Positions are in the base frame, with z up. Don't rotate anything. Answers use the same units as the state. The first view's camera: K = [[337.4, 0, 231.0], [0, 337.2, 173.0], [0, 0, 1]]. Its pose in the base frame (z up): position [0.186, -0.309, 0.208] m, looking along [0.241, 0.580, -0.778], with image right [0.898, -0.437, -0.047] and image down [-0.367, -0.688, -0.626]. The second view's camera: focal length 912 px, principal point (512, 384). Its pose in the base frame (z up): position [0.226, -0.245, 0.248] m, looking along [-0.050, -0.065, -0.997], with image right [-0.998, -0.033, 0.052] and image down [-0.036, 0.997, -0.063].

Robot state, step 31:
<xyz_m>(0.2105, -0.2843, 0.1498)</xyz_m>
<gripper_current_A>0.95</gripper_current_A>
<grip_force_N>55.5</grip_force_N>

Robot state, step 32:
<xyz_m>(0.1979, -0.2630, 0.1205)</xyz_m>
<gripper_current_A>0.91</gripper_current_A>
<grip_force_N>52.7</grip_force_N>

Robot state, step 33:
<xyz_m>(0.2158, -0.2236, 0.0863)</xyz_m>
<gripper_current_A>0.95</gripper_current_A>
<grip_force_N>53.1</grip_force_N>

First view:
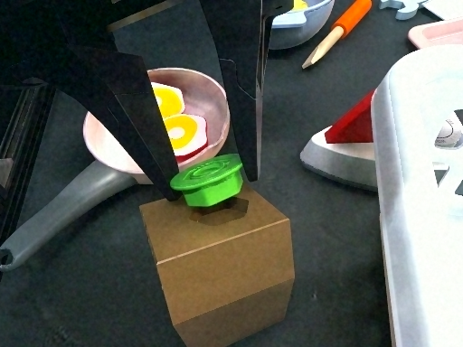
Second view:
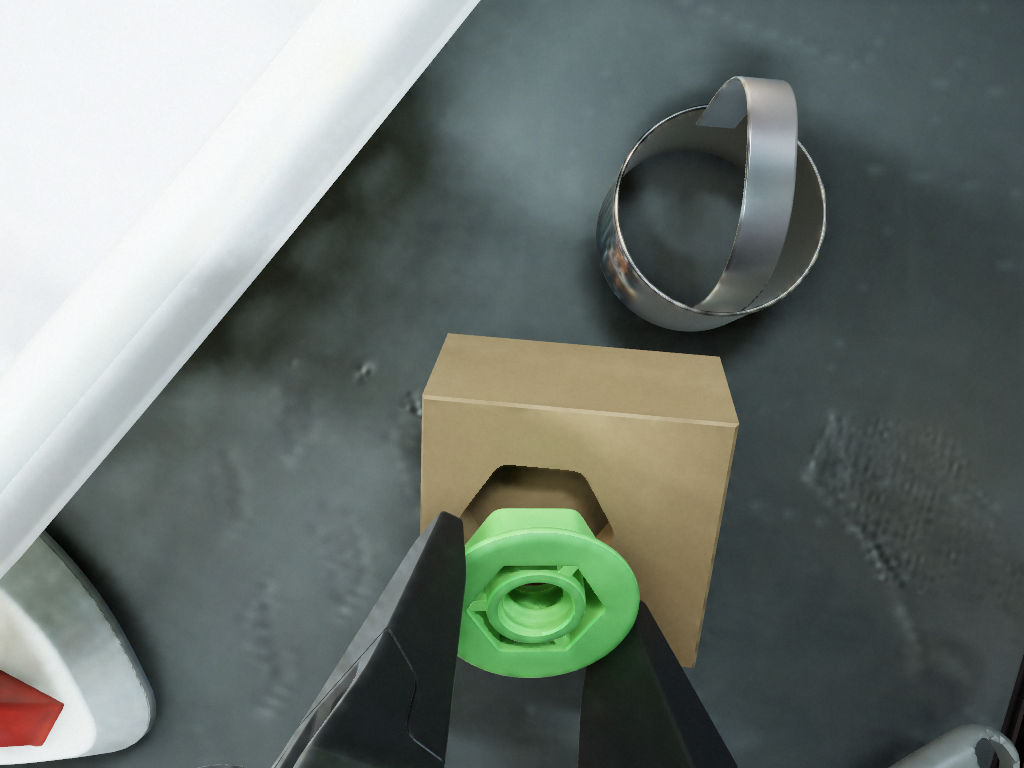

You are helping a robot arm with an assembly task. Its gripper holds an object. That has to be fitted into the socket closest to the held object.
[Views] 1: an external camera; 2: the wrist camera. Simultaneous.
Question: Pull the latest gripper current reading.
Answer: 0.95 A

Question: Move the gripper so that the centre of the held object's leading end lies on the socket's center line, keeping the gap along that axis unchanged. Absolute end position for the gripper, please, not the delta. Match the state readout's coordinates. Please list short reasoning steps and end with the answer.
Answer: Now at (0.2158, -0.2236, 0.0863)
Move by (-0.0002, -0.0015, 0.0008)
x: 0.2158 - 0.0002 = 0.2156
y: -0.2236 - 0.0015 = -0.2251
z: 0.0863 + 0.0008 = 0.0871
Answer: (0.2156, -0.2251, 0.0871)

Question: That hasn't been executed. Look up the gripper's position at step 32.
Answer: (0.1979, -0.2630, 0.1205)
